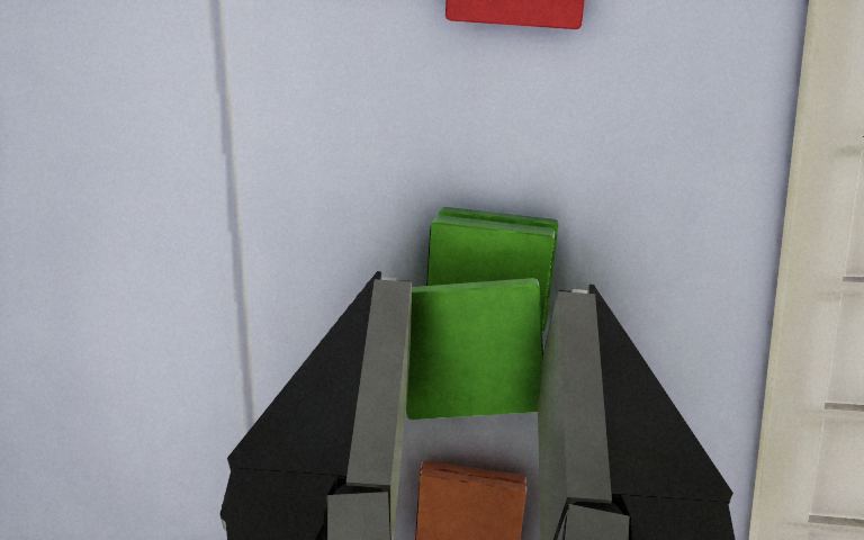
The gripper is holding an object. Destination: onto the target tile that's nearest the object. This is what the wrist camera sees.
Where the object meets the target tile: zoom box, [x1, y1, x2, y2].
[340, 150, 670, 480]
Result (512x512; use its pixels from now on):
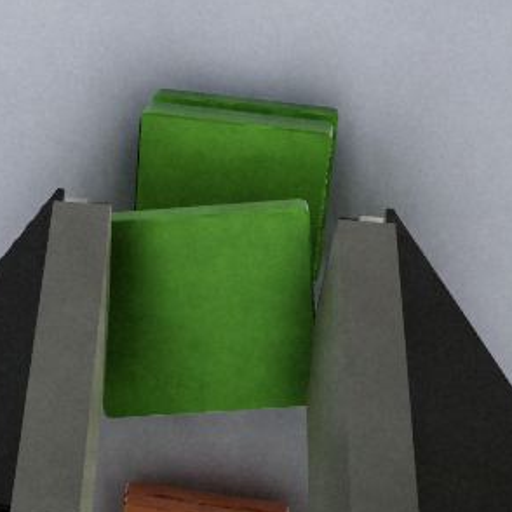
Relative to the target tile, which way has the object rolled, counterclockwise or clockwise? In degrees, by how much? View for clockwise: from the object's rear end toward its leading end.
Counterclockwise, 9.0 degrees
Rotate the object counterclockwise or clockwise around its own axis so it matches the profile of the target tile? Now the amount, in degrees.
Clockwise, 9.0 degrees
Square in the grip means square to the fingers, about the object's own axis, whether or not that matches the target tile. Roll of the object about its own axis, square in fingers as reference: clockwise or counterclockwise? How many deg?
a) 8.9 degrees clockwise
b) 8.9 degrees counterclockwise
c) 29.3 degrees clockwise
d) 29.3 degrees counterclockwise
b
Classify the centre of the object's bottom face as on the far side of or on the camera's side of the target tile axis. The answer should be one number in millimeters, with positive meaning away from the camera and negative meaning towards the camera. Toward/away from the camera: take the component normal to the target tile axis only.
0
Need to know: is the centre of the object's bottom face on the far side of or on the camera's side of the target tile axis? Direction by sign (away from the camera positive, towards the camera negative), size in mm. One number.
0
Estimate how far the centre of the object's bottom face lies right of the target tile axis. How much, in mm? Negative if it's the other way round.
+1
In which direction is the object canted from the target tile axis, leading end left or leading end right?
Left
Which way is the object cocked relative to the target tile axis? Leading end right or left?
Left
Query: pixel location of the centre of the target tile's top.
(226, 211)
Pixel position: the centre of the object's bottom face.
(203, 305)
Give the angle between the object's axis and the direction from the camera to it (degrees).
27.6 degrees
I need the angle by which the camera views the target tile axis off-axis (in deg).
23.5 degrees
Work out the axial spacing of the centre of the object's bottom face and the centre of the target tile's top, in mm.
28 mm
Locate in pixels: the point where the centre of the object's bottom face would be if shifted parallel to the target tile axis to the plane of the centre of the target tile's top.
(230, 213)
